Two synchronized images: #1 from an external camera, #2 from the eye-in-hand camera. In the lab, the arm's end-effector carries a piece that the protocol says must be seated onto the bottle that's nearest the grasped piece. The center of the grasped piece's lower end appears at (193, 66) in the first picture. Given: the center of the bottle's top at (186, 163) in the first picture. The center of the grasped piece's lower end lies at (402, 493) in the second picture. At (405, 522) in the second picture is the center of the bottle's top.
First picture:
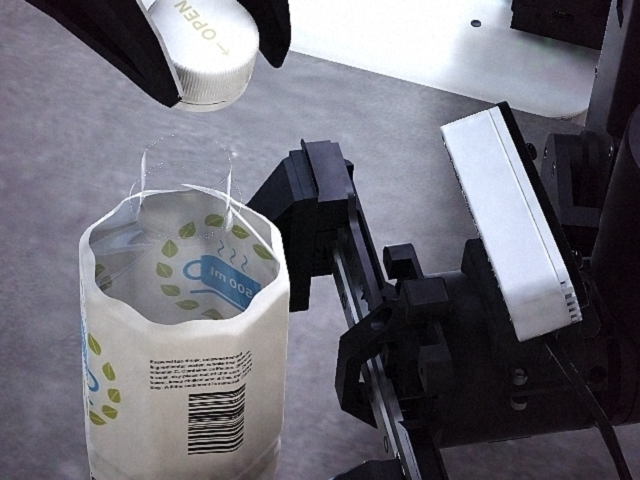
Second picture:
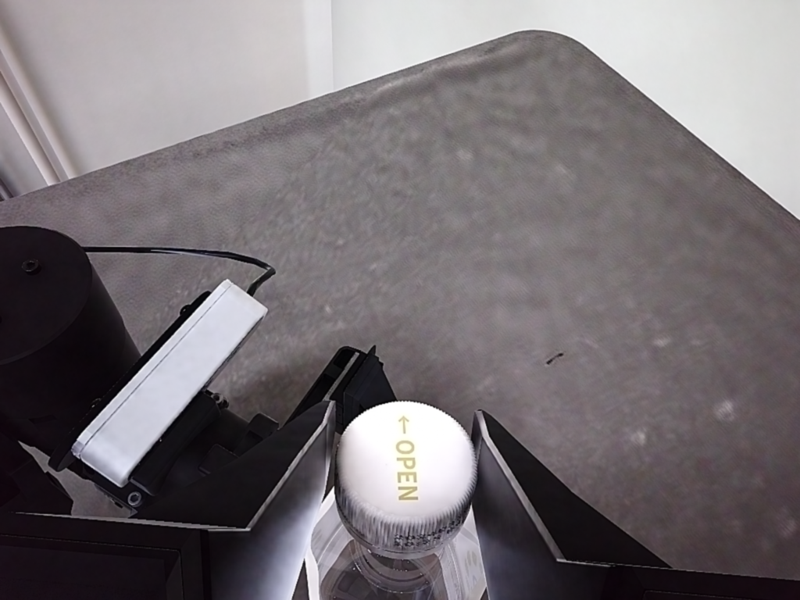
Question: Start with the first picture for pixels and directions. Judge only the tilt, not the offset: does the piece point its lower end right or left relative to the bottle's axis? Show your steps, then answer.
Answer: Lower end at (193, 66)
10 mm back along its center line: (199, 42)
If it were straight, that would be at (194, 36)
The difference has a component of 5.3 px right
At about 3.9 px/mm, that's 5.3 / 3.9 = 1.4 mm
Its tail end leans asin(1.4 / 10) = 8° that way, so its lower end points left
So: Left
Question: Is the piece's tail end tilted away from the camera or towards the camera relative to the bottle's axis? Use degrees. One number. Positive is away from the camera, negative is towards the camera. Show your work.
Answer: If it were straight, the piece would be seen about 51° from end-on
It's seen about 40° from end-on
Its tail end leans 51 - 40 = 11° towards the camera, so its lower end points away from the camera
So: -11
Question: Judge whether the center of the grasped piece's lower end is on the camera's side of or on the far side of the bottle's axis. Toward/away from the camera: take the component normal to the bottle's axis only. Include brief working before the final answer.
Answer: The first picture: lower end at (193, 66), bottle at (186, 163)
The second picture: lower end at (402, 493), bottle at (405, 522)
Let g be the gap along the axis, d the offset away from the first picture's camera, and s the offset to the right in the first picture
s ≈ 1.0 mm
In the first picture it looks 25.3 mm out along the axis: 0.73 g + 0.68 d = 25.3
In the second picture it looks 5.6 mm out along the axis: 0.24 g - 0.88 d + 0.42 s = 5.6
Solving: g = 32.0 mm, d = 2.8 mm
So: Far side
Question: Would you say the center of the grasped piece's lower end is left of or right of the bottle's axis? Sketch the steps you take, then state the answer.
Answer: Lower end at (193, 66), bottle at (186, 163)
Gap along the axis ≈ 31.9 mm
Pushed straight on, it lands at (190, 156)
Its miss has a component of 3.5 px right
Scale that way ≈ 3.66 px/mm
Offset = 3.5 / 3.66 = 1.0 mm
So: Right
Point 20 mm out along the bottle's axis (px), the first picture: (188, 107)
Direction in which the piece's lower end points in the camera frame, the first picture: [-0.22, 0.54, 0.81]
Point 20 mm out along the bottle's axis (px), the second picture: (409, 501)
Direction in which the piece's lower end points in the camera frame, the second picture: [-0.07, 0.74, 0.67]
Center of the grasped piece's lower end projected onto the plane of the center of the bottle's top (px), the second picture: (395, 527)
